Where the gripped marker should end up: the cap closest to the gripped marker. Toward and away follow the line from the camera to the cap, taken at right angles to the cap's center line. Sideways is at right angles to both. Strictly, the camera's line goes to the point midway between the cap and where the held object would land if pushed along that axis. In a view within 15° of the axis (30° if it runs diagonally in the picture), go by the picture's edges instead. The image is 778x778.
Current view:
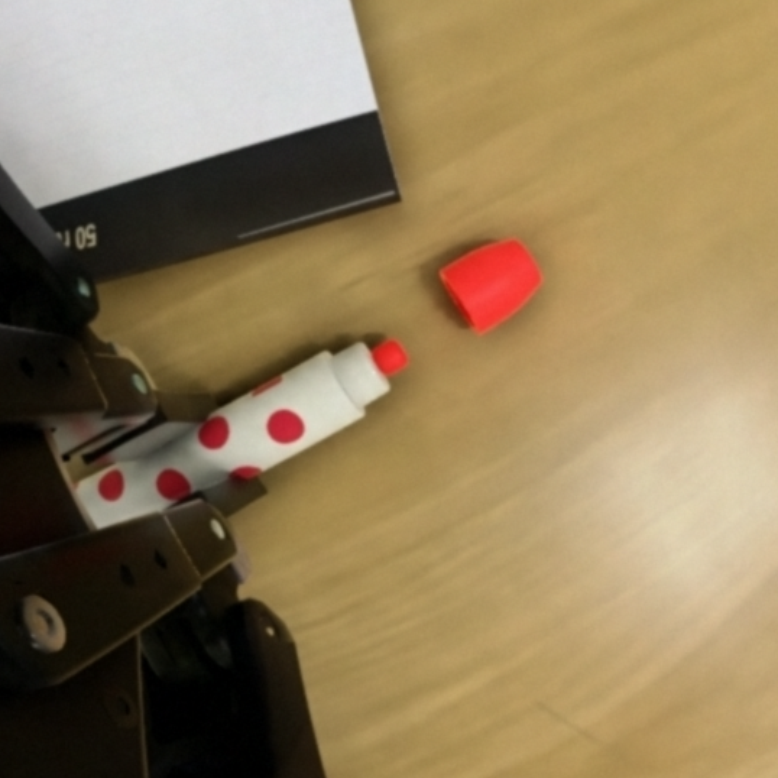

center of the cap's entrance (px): (459, 303)
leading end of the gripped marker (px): (403, 349)
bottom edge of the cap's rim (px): (475, 328)
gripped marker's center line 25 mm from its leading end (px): (308, 403)
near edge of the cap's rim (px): (461, 301)

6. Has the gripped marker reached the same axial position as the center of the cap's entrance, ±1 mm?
no
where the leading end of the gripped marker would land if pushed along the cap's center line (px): (465, 311)
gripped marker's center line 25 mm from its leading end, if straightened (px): (308, 404)

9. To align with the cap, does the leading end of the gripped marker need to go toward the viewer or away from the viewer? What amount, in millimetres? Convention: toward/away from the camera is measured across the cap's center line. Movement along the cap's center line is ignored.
Hard to tell from this view: probably between 4 mm toward and 12 mm away. A closer look or another angle would help.
